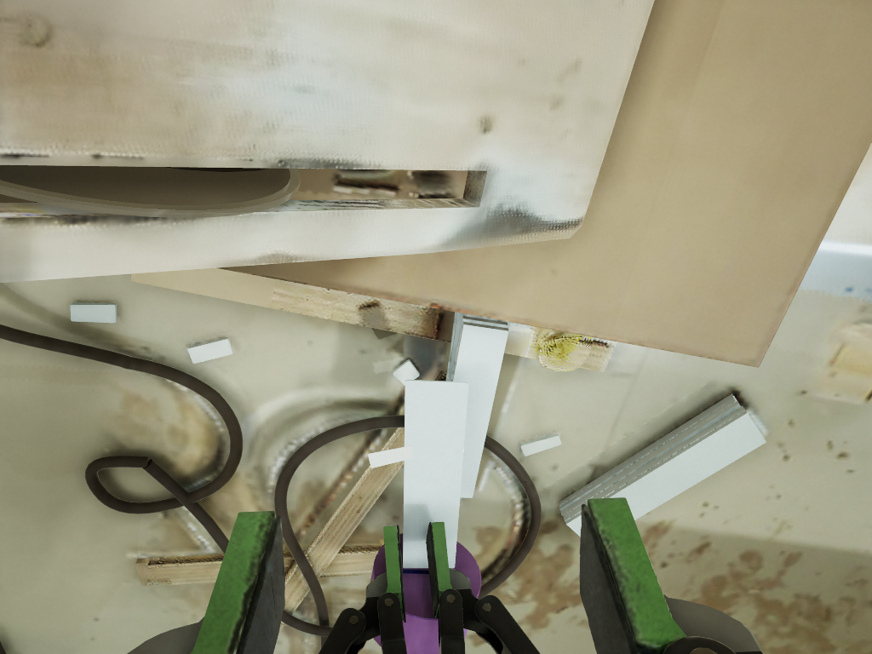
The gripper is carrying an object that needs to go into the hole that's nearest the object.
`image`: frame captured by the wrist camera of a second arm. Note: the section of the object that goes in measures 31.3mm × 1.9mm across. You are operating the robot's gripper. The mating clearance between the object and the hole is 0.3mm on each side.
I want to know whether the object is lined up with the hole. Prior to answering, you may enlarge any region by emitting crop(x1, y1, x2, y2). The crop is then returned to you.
crop(330, 424, 560, 654)
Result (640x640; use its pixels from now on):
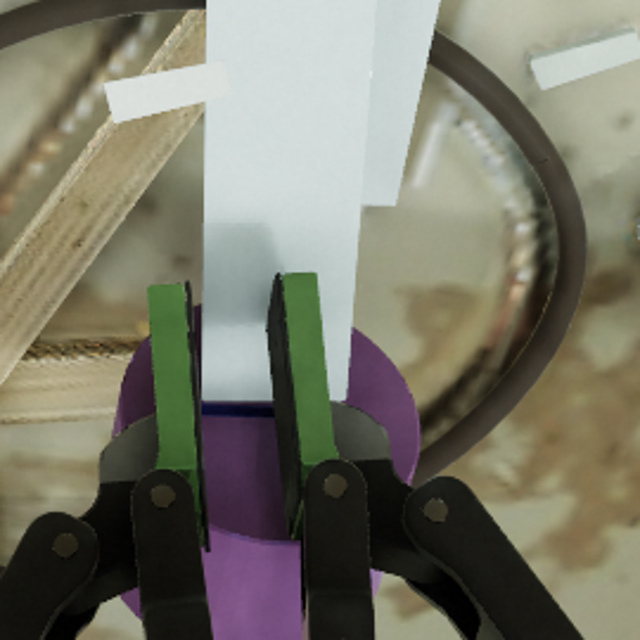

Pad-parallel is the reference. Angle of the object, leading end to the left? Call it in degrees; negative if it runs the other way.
2

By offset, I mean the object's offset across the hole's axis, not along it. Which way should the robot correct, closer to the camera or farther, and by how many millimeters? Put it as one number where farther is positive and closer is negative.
-2 mm

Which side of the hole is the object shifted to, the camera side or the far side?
The far side, 2 mm.

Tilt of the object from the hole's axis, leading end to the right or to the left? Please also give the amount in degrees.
10° right

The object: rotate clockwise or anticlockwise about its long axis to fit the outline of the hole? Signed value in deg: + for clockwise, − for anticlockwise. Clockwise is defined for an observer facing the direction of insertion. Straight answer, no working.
-3

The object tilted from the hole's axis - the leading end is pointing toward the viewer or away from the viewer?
toward
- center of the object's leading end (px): (273, 400)
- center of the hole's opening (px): (271, 412)
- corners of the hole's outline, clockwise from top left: (196, 404), (344, 410), (345, 419), (197, 414)
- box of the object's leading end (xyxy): [201, 395, 346, 404]
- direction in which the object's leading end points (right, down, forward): [-0.02, 0.92, 0.39]
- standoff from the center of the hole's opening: 2 mm
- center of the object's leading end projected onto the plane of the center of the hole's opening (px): (272, 405)
